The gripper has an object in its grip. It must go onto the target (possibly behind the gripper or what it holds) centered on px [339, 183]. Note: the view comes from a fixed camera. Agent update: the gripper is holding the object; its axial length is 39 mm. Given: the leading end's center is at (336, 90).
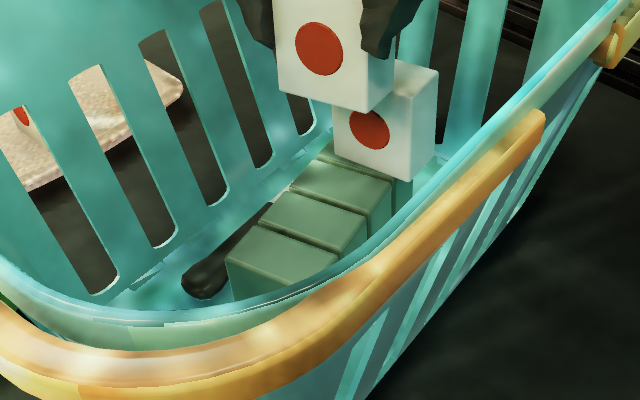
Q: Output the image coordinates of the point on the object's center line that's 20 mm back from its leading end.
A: (335, 36)
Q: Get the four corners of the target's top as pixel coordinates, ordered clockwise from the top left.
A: (312, 157), (392, 181), (369, 213), (286, 185)
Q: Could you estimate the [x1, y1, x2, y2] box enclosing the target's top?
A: [286, 157, 392, 213]
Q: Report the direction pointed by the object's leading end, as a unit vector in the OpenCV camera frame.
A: [0.03, 0.79, 0.61]
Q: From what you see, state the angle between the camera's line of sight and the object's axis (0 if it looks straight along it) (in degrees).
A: 62
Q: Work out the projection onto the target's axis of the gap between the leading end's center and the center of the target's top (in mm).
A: 40.8
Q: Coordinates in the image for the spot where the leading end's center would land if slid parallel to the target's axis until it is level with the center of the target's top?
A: (341, 180)
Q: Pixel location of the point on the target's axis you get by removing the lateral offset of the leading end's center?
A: (334, 93)
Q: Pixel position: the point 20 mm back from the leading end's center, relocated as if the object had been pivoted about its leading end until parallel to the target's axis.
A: (333, 38)
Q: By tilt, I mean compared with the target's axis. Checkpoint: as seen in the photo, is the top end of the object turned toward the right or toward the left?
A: right
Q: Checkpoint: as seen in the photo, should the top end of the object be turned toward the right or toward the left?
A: left
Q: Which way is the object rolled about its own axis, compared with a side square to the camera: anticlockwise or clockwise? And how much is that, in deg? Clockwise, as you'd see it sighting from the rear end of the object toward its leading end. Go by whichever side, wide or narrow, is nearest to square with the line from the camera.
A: 31° clockwise
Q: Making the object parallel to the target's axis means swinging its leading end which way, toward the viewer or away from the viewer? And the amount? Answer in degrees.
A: 4° away
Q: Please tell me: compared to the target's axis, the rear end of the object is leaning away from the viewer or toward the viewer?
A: away
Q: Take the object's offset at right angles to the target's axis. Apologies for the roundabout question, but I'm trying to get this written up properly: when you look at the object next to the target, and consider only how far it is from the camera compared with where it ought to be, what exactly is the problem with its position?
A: It's too far from the camera
